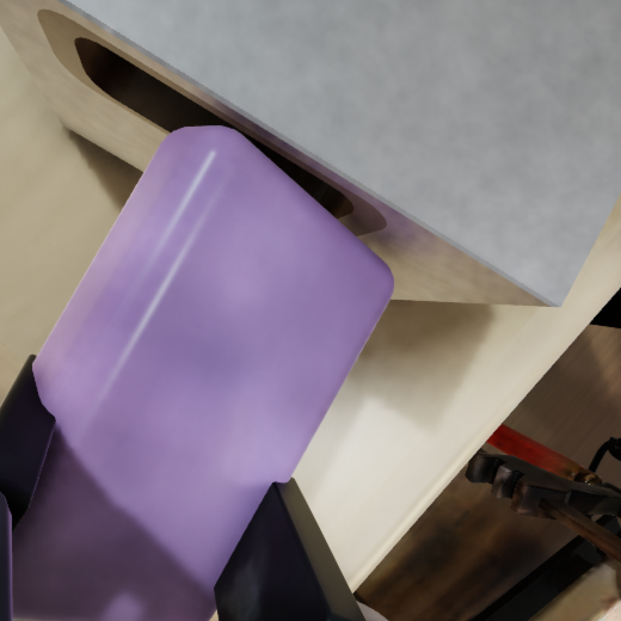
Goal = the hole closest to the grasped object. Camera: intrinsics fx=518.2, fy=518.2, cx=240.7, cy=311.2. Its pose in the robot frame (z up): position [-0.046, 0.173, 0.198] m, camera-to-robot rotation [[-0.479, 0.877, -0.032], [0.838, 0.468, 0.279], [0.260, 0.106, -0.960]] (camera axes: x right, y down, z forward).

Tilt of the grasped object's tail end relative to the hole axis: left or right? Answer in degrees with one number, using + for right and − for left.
-1
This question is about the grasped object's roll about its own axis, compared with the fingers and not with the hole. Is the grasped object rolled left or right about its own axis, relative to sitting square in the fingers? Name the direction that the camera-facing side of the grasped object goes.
right
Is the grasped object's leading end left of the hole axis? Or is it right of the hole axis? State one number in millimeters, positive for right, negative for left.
+18
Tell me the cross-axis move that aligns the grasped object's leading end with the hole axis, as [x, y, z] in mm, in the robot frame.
[0.0, -17.3, -4.8]
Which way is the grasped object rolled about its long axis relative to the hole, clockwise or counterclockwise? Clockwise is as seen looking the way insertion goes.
clockwise
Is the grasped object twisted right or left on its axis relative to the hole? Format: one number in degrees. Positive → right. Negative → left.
+27
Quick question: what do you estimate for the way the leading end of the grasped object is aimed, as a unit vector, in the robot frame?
[-1.00, 0.02, 0.01]
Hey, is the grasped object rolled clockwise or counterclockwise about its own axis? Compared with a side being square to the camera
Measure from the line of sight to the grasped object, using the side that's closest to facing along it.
clockwise
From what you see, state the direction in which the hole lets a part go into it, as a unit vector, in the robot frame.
[-1.00, 0.00, 0.00]
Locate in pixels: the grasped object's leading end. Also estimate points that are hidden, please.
(301, 201)
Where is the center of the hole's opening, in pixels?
(216, 140)
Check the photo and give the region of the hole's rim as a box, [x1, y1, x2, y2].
[67, 23, 366, 224]
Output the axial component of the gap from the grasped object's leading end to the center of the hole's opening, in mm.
2
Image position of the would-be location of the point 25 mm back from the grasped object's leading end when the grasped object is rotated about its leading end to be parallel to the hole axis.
(232, 327)
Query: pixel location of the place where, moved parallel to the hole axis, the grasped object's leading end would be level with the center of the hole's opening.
(307, 190)
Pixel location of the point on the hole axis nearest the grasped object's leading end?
(210, 151)
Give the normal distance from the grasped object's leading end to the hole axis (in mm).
18
